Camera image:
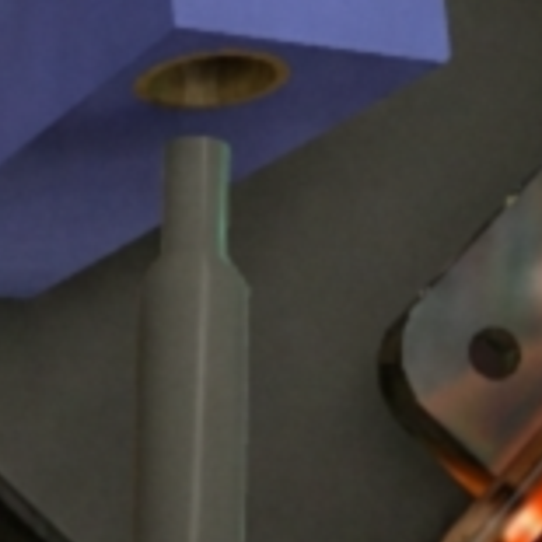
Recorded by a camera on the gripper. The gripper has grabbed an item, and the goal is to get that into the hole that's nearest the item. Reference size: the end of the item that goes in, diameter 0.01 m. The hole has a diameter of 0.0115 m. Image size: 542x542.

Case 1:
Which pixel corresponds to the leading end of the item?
(196, 147)
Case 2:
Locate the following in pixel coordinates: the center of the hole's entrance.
(212, 81)
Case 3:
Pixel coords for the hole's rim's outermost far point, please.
(213, 103)
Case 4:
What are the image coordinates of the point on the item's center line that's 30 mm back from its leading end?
(188, 474)
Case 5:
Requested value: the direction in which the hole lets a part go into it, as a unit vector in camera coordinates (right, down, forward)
[-0.09, -0.99, 0.08]
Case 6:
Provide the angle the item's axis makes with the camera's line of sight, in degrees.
70°
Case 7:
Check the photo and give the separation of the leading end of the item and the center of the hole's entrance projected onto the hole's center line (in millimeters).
4.6 mm
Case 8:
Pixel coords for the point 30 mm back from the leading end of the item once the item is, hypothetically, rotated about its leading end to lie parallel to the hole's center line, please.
(228, 474)
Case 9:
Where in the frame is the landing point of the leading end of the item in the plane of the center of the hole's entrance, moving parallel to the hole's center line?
(191, 98)
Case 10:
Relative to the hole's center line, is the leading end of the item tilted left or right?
right
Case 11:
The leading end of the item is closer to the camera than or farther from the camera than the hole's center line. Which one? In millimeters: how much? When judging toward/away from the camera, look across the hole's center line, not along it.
farther, 3.9 mm
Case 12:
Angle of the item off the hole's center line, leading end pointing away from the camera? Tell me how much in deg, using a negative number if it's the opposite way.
2
